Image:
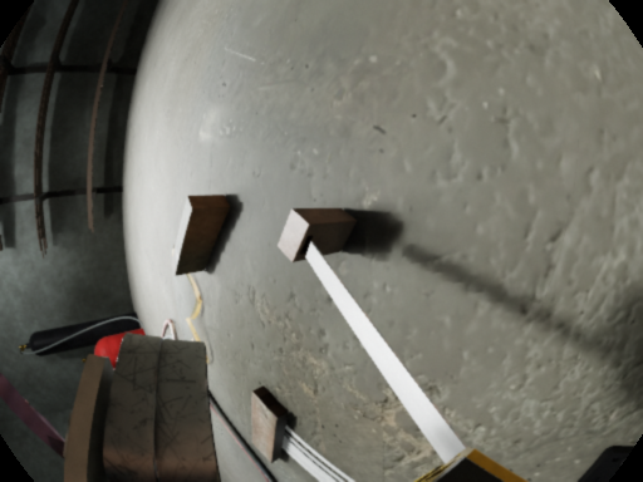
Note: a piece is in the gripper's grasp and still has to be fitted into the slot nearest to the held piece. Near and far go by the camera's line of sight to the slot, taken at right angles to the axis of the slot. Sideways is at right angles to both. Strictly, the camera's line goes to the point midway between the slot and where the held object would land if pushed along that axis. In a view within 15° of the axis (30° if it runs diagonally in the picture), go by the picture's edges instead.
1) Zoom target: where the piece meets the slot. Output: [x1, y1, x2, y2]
[240, 160, 370, 290]
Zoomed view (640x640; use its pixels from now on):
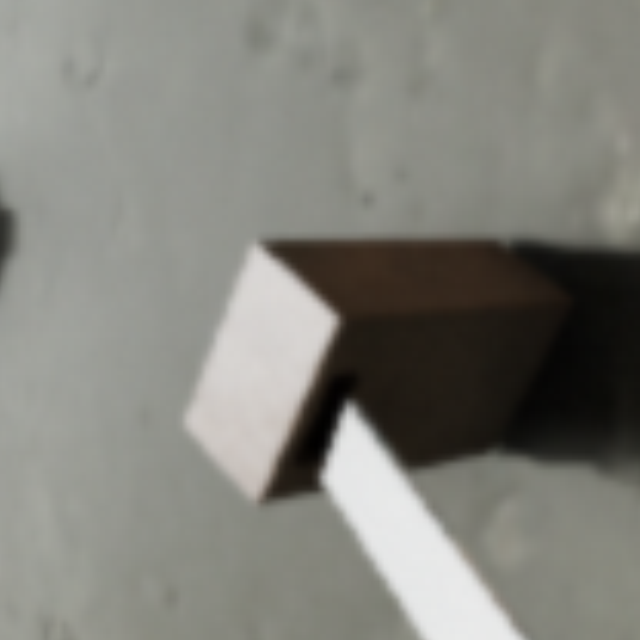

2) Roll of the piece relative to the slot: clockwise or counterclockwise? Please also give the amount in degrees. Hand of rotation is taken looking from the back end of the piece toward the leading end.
Unclear from this view: probably between 24 degrees clockwise and 9 degrees counterclockwise. A closer look or another angle would help.

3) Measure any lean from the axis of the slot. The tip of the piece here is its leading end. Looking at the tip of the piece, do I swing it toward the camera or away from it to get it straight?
Toward

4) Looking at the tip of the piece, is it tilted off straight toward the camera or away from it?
Away

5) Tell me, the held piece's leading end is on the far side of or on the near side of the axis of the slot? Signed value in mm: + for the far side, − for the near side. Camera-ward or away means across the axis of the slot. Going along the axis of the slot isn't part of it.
-6.6

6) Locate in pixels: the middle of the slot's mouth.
(326, 420)

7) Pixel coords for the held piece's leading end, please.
(339, 441)

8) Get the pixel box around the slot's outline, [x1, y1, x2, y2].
[291, 371, 361, 467]

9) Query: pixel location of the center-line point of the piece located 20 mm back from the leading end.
(385, 509)

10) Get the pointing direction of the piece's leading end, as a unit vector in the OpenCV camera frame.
[-0.38, -0.47, 0.80]

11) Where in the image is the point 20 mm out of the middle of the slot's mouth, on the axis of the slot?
(403, 495)

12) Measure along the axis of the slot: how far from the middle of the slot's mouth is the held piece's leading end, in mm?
8.5 mm

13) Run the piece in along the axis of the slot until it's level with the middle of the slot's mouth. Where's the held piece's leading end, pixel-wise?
(306, 409)

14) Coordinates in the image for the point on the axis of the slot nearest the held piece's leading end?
(358, 451)
